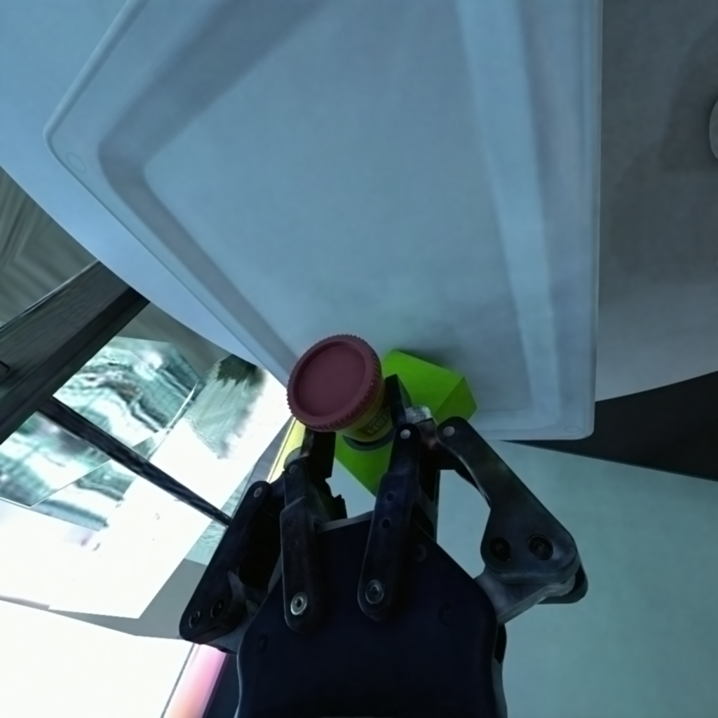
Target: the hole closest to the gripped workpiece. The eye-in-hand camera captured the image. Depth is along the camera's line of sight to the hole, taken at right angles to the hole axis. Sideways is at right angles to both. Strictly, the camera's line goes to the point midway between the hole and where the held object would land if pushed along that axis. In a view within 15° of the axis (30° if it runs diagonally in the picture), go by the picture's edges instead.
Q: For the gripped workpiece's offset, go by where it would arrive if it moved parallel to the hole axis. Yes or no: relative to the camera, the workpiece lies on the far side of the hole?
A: No
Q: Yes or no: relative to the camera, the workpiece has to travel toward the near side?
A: No
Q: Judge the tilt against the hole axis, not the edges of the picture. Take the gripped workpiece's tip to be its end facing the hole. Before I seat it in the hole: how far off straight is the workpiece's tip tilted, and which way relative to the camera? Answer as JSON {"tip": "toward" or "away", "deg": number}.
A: {"tip": "away", "deg": 11}
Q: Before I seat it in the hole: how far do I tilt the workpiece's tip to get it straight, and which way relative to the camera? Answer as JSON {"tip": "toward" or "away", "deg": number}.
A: {"tip": "toward", "deg": 11}
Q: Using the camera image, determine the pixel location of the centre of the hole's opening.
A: (372, 417)
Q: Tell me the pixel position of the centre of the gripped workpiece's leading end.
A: (370, 413)
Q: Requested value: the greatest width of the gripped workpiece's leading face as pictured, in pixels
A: 59 px
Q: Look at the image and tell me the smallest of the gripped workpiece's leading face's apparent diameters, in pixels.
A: 50 px
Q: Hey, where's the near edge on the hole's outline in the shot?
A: (388, 436)
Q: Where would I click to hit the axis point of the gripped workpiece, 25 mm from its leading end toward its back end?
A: (351, 397)
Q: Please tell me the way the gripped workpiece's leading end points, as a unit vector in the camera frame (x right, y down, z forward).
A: [0.44, 0.49, 0.75]
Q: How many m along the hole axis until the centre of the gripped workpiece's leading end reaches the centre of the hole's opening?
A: 0.0168 m
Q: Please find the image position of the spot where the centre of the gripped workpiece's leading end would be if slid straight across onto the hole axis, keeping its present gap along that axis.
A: (361, 403)
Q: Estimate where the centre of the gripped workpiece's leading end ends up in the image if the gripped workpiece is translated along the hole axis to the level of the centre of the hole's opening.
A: (381, 427)
